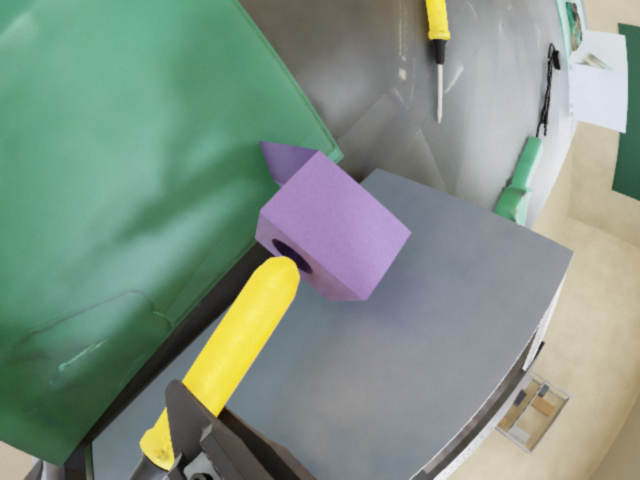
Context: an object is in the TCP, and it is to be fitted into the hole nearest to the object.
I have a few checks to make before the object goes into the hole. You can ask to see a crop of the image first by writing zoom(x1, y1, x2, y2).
zoom(150, 230, 340, 420)
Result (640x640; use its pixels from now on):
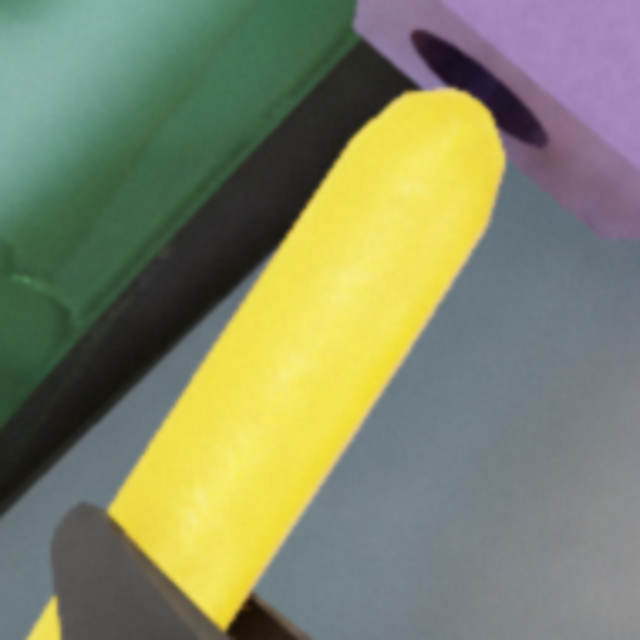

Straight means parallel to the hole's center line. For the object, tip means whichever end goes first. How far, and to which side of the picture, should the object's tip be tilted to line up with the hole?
5° to the right

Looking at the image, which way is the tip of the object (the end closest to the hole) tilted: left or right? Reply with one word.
left

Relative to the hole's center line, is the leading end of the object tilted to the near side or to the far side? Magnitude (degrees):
far side, 8 deg

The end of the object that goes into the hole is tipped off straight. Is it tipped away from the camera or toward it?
away

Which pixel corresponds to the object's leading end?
(469, 106)

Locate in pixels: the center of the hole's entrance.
(478, 90)

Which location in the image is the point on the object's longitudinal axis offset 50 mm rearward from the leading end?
(232, 455)

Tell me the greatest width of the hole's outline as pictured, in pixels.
178 px

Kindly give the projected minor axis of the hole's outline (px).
40 px

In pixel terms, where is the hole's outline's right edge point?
(547, 147)

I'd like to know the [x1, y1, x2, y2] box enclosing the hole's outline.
[409, 29, 549, 147]

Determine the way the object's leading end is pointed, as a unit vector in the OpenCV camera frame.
[0.49, -0.74, 0.46]

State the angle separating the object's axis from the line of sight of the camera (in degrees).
70 deg

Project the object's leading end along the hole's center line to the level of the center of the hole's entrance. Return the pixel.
(481, 92)
